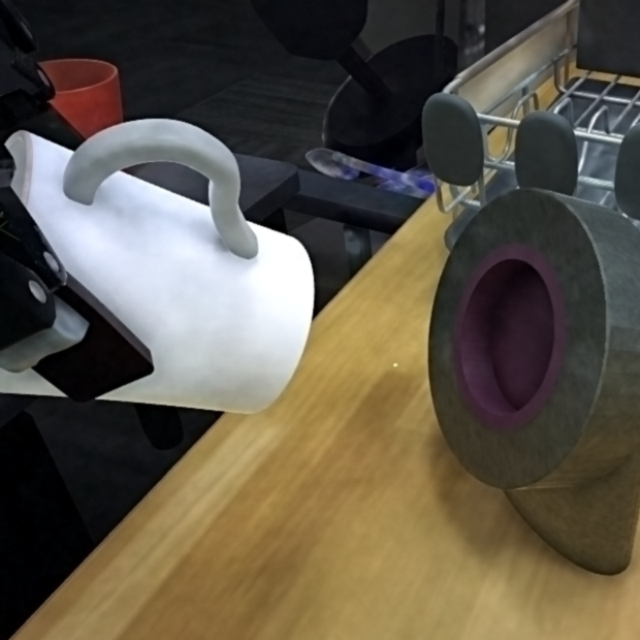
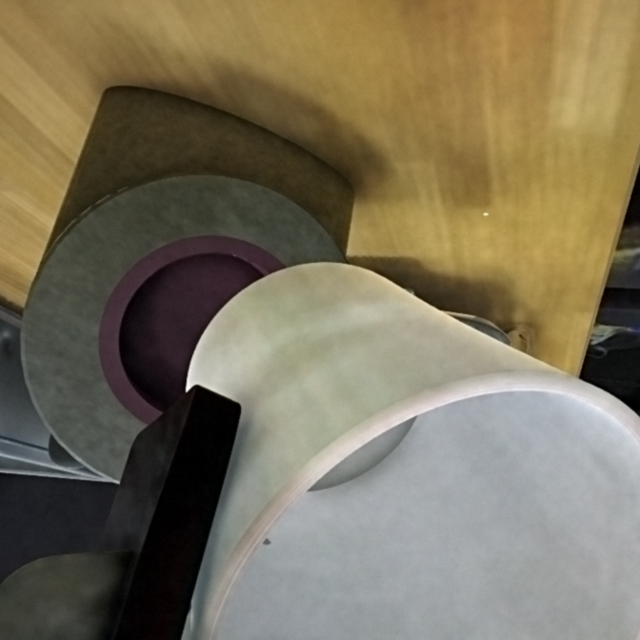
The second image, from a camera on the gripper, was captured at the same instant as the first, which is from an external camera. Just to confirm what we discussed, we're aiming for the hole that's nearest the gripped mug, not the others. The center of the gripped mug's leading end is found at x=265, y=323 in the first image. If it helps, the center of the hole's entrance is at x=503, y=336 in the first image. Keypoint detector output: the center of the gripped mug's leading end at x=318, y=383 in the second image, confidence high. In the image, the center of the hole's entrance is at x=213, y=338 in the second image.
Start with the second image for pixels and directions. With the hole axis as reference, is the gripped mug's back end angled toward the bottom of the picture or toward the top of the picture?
Down
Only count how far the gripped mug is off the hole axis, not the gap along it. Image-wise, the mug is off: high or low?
High
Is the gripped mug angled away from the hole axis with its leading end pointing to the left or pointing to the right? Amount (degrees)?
Right, 6 deg
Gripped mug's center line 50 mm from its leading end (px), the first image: x=112, y=289
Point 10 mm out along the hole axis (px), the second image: x=218, y=343
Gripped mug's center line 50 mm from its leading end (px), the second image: x=385, y=489
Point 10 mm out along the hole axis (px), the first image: x=484, y=334
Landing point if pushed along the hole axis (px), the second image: x=232, y=323
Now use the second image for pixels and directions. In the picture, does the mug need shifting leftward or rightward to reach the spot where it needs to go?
It needs shifting leftward.
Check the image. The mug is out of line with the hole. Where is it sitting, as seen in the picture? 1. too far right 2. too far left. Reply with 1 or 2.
1
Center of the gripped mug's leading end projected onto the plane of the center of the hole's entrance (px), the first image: x=491, y=344
